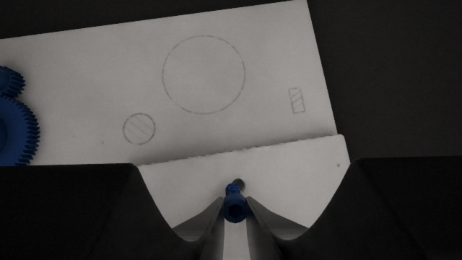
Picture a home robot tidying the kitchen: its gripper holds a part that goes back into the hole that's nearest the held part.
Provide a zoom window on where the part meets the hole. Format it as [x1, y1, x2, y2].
[200, 140, 300, 240]
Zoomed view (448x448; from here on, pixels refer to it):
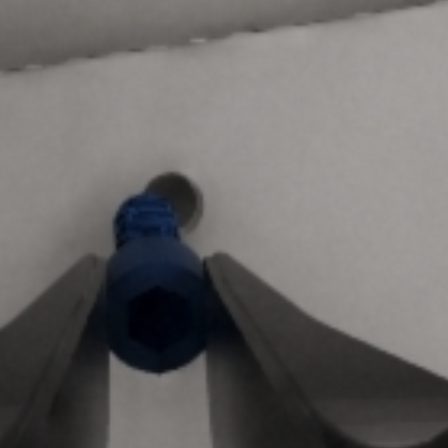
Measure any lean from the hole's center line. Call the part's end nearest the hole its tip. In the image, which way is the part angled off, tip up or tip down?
Tip up
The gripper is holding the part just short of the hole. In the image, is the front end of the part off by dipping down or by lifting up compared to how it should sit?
up
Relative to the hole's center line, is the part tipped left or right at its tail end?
Right
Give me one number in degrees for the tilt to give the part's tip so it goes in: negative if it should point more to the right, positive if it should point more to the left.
-2°
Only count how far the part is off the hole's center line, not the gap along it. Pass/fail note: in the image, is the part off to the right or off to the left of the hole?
Off to the left
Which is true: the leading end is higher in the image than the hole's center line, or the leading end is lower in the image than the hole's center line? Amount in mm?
Lower, 1.5 mm
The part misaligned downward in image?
Yes
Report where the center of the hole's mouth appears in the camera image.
(171, 205)
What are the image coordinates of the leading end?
(144, 221)
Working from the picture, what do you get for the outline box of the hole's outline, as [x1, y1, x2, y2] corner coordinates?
[140, 173, 203, 237]
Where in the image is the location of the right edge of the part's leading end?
(175, 221)
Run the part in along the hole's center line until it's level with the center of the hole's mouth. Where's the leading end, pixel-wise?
(142, 216)
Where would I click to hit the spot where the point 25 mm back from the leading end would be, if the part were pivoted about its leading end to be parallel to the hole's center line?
(149, 233)
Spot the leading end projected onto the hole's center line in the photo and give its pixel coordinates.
(176, 209)
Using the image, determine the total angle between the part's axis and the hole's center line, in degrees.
18°
